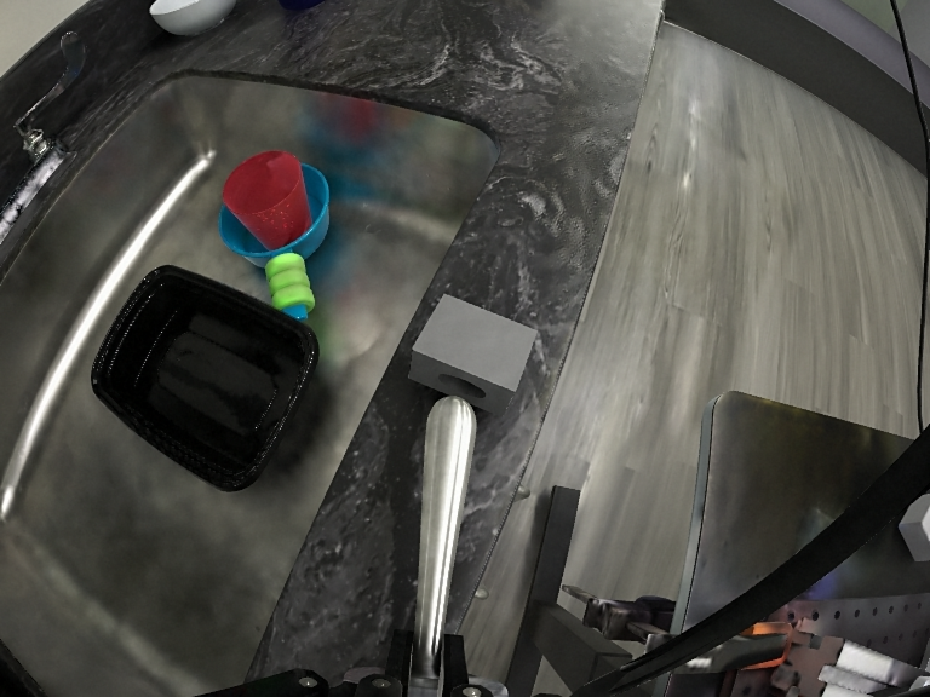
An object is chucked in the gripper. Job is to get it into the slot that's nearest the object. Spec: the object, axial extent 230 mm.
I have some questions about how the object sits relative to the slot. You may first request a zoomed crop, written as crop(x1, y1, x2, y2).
crop(310, 320, 600, 610)
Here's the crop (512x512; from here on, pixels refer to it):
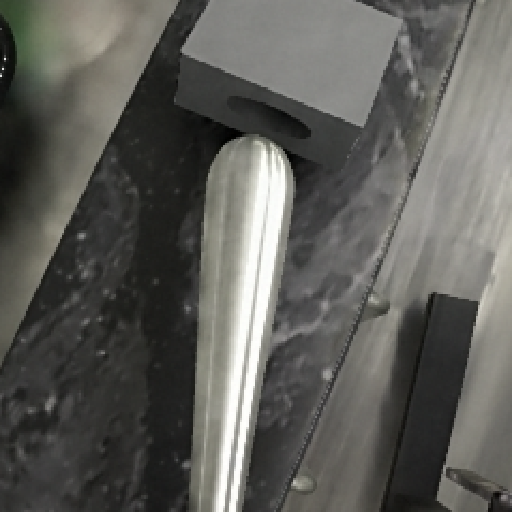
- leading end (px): (256, 135)
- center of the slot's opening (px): (268, 117)
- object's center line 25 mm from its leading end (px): (245, 234)
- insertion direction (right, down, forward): [0.35, -0.71, 0.61]
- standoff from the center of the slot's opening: 7.5 mm
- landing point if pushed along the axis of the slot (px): (267, 111)
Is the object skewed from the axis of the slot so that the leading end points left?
yes
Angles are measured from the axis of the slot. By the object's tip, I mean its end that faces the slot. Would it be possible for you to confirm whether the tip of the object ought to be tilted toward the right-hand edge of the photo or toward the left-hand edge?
It ought to be tilted toward the right-hand edge.
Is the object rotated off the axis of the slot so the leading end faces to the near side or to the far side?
near side
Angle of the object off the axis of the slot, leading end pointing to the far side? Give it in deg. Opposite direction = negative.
-5
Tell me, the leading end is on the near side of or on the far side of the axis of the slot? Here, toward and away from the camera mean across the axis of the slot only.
near side
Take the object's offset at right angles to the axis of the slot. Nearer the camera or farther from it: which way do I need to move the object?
Farther from it.
